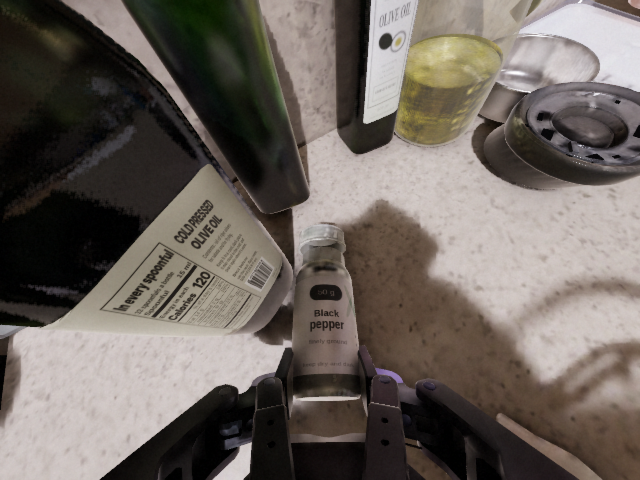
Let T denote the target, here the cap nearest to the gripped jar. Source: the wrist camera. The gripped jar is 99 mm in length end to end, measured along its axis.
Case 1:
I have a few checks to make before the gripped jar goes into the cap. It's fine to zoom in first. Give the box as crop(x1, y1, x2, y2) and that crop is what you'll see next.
crop(230, 190, 470, 430)
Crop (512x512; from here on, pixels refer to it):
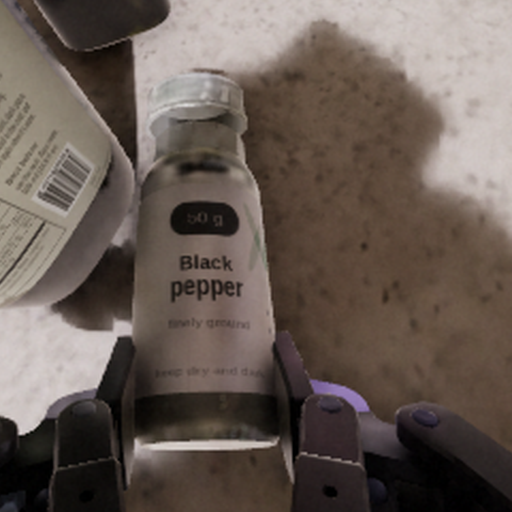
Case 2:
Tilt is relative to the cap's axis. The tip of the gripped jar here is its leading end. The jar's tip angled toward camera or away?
away
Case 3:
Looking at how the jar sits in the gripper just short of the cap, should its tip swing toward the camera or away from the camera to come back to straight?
Its tip should swing 11° toward the camera.
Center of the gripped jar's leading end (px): (198, 147)
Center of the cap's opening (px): (196, 127)
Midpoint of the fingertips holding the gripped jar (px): (205, 361)
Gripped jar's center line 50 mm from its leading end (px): (201, 268)
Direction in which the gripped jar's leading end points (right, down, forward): [-0.01, -0.77, 0.63]
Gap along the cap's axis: 7.9 mm
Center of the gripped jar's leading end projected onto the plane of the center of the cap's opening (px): (197, 130)
